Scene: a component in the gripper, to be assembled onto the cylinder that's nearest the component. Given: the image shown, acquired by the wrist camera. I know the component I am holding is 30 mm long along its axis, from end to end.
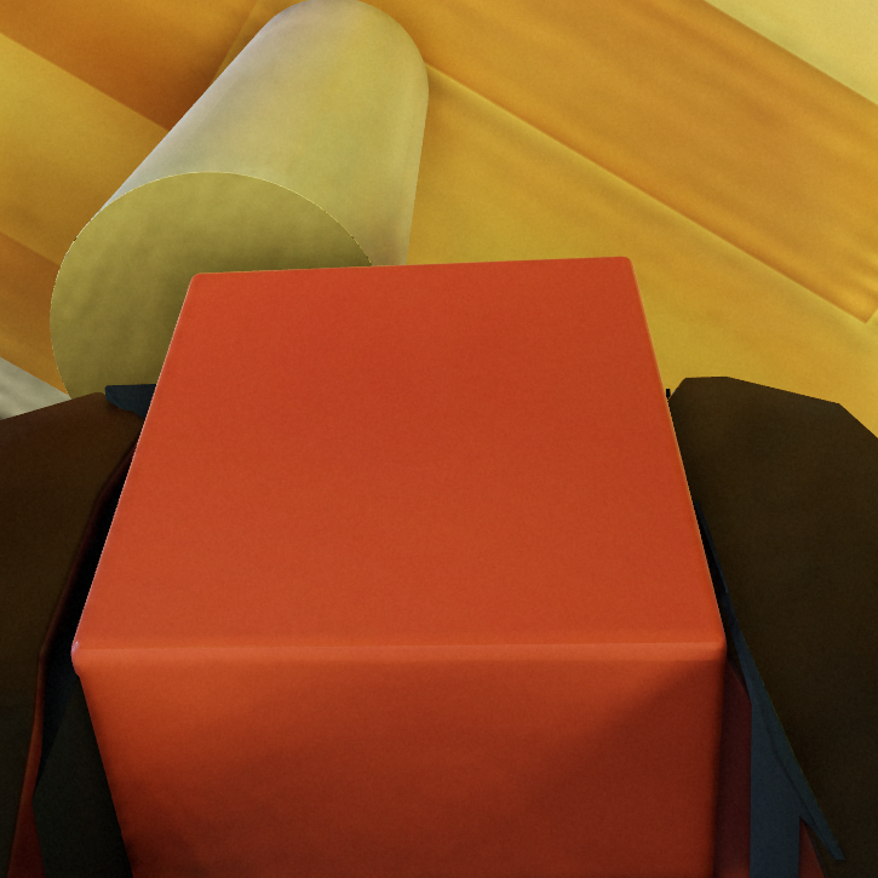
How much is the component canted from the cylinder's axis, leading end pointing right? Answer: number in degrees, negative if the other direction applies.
-4
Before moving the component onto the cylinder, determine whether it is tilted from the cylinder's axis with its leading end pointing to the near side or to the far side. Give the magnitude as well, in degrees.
Near side, 11°
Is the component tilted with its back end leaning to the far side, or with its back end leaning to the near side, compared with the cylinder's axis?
Far side
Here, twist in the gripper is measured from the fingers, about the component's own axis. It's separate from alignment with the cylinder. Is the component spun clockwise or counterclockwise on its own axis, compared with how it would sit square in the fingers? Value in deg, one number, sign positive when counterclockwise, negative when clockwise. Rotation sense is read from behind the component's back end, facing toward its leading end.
0
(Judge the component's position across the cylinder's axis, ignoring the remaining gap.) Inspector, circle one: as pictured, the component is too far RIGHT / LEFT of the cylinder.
Right
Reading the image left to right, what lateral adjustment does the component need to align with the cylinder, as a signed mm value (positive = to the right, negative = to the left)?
-17 mm
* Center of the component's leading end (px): (422, 435)
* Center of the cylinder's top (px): (219, 338)
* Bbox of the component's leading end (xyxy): [191, 250, 631, 590]
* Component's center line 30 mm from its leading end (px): (412, 849)
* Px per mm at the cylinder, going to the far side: 10.9
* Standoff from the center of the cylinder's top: 1.4 cm
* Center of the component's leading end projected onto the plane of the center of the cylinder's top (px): (429, 349)
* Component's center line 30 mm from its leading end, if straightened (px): (399, 757)
